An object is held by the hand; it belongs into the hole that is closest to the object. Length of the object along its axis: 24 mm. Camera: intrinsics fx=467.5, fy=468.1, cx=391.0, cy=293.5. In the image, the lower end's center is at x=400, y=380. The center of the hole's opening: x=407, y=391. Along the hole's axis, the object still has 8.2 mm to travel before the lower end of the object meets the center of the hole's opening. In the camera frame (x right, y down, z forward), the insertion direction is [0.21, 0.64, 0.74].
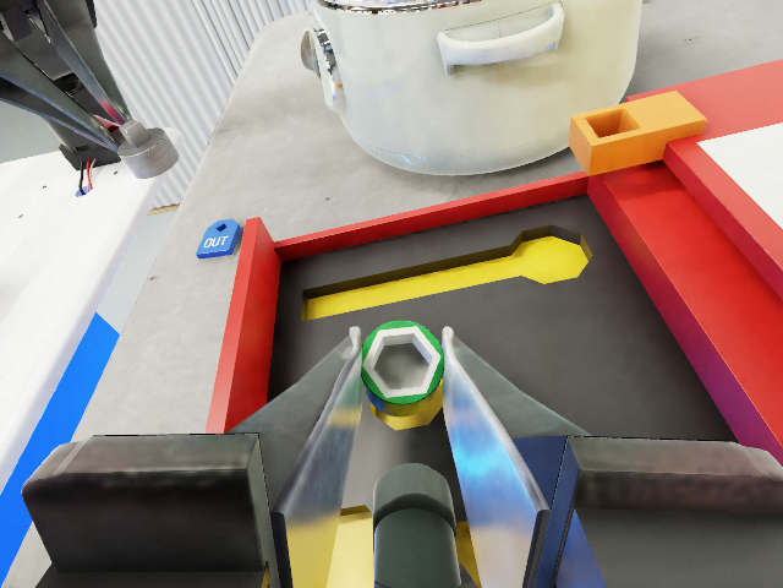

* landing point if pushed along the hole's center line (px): x=405, y=393
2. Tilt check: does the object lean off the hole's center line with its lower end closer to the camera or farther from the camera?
farther
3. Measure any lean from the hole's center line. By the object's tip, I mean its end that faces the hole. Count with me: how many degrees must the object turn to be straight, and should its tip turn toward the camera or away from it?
22 degrees, toward the camera.
